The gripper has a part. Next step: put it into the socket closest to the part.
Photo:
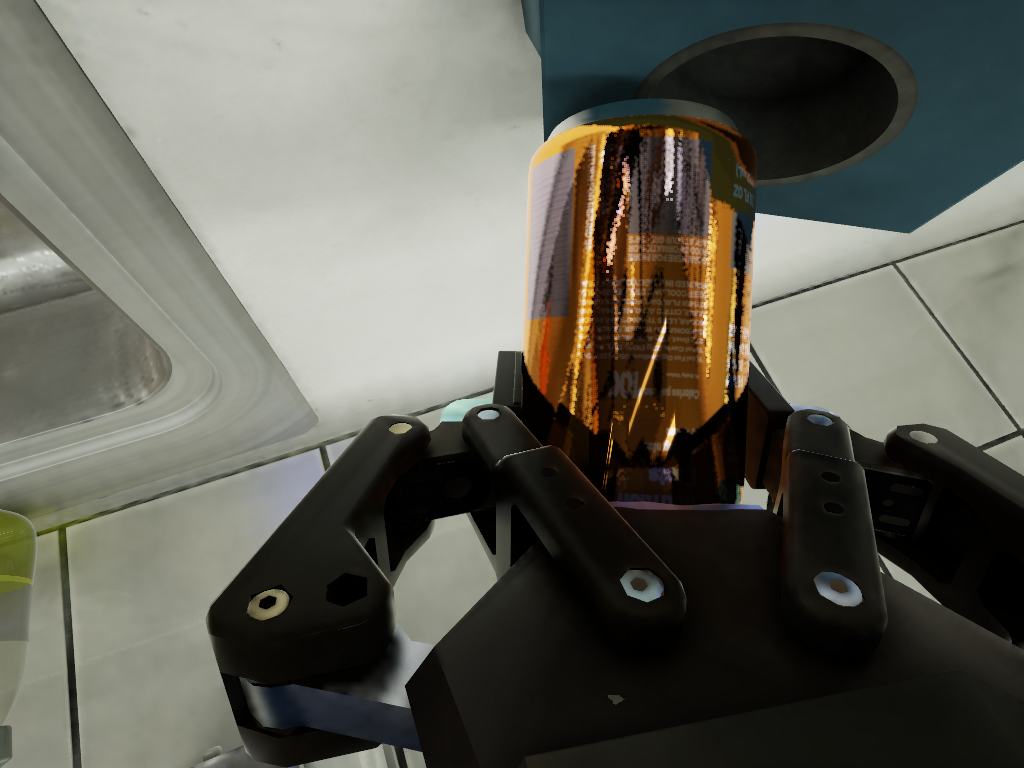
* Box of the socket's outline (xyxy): [643, 37, 898, 180]
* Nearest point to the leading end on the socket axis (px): [755, 149]
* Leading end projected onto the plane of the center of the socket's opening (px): [643, 115]
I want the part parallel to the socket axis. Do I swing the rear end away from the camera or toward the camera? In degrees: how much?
Toward, 9°
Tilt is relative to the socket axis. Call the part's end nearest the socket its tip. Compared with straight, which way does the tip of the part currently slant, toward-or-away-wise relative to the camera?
Toward the camera
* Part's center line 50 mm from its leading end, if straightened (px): [609, 324]
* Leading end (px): [639, 141]
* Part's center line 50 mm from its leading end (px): [632, 331]
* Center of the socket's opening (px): [759, 122]
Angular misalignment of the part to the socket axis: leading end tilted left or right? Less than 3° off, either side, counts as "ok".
Left
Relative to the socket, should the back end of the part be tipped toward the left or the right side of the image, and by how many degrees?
Toward the left side, 6 degrees
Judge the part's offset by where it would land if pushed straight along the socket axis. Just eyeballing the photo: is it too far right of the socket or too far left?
It's too far left.
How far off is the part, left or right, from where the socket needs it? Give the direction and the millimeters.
29 mm left
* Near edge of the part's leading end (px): [637, 96]
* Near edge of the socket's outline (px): [787, 36]
